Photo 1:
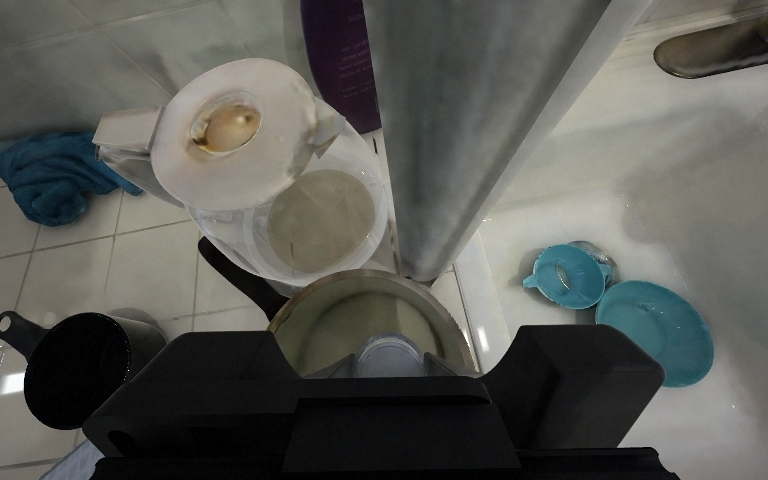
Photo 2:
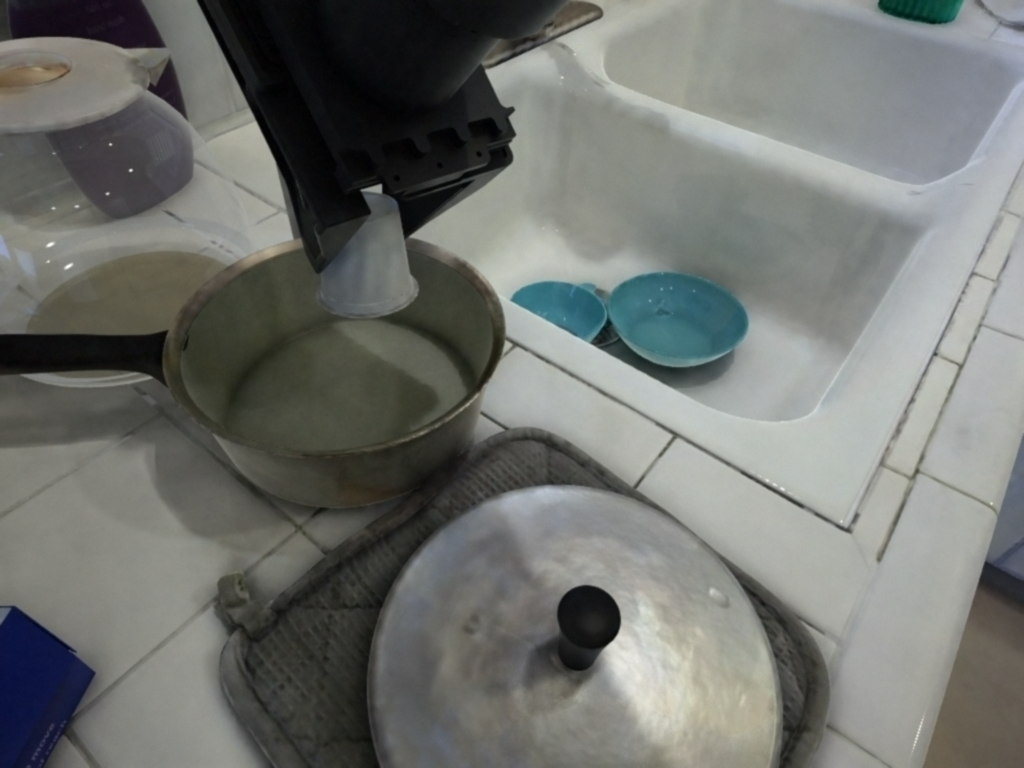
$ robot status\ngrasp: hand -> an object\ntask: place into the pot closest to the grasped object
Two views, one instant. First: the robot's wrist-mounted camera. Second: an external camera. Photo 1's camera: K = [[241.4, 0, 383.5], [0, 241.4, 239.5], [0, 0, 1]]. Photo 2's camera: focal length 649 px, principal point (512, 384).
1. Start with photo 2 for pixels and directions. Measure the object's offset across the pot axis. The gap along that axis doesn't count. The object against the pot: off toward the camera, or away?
away

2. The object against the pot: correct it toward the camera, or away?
toward the camera

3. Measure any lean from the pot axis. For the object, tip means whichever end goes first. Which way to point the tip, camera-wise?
Away from the camera.

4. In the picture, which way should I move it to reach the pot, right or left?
left
